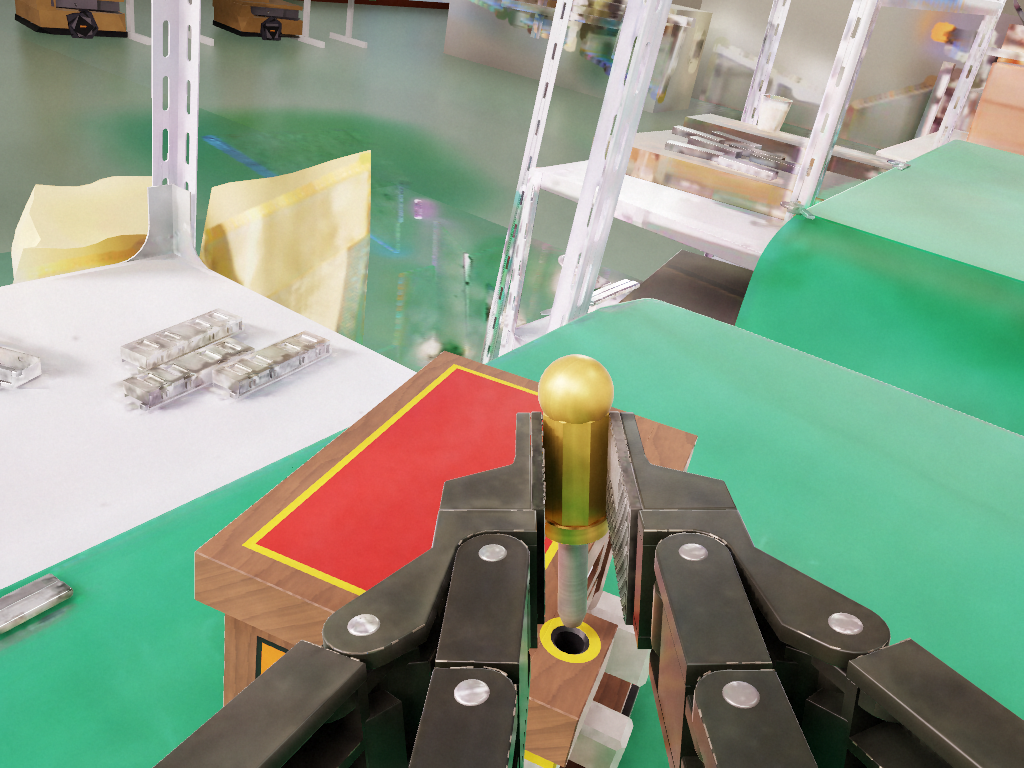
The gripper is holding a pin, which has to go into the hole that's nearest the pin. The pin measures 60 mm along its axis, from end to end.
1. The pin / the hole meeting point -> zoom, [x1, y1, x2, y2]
[470, 490, 660, 680]
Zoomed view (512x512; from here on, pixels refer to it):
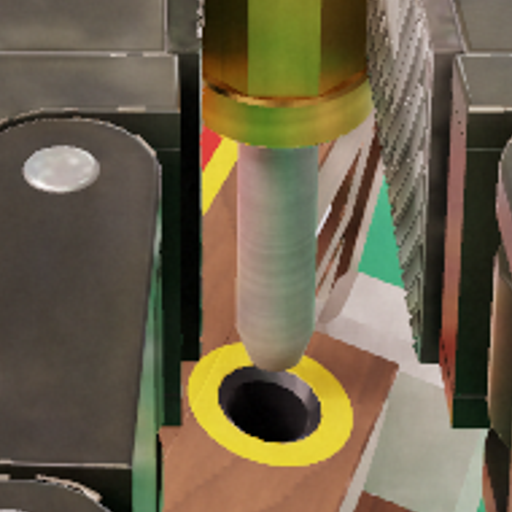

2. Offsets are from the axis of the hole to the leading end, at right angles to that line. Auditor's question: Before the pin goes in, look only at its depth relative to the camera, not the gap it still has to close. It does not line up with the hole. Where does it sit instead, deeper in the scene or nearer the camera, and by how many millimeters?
Deeper in the scene, 1.7 mm

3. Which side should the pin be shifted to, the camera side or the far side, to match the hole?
The camera side, 1.7 mm.
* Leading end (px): (274, 356)

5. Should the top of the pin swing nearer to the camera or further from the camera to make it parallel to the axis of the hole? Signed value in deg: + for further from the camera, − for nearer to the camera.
-1
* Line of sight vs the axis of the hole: 47°
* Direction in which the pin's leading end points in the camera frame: [0.02, 0.91, 0.41]
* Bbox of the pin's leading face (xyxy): [242, 335, 307, 378]
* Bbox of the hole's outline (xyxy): [224, 368, 315, 437]
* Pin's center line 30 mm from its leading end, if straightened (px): (358, 45)
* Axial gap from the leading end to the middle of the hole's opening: 3.0 mm
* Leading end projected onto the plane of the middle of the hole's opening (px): (267, 385)

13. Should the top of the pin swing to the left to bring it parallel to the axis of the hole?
No
